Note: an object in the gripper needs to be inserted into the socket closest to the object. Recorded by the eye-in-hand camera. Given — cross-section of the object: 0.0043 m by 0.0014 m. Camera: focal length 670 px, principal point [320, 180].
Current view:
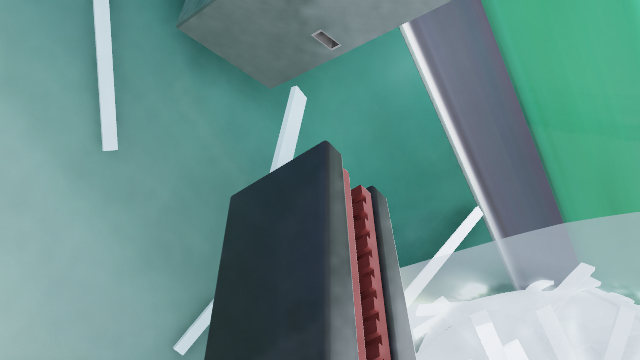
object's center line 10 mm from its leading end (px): [291, 126]
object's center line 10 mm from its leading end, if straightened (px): [288, 130]
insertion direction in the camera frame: [0.21, -0.88, 0.42]
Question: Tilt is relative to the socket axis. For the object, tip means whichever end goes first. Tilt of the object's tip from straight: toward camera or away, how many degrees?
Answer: Away, 11°
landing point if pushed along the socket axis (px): [319, 19]
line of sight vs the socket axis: 53°
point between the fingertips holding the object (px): [308, 211]
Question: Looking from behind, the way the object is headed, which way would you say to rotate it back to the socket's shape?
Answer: Counterclockwise.
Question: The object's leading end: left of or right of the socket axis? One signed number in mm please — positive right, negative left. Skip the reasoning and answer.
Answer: -3
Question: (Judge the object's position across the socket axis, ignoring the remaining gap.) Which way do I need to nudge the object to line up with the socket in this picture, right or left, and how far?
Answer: Right, 3 mm
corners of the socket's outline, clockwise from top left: [313, 35], [321, 31], [339, 44], [330, 48]
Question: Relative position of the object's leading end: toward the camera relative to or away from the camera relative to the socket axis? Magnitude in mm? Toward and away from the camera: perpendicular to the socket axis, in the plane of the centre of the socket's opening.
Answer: 7 mm toward
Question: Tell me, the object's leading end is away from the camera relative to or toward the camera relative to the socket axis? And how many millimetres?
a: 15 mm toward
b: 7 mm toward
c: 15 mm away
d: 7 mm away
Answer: b
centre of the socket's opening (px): [326, 40]
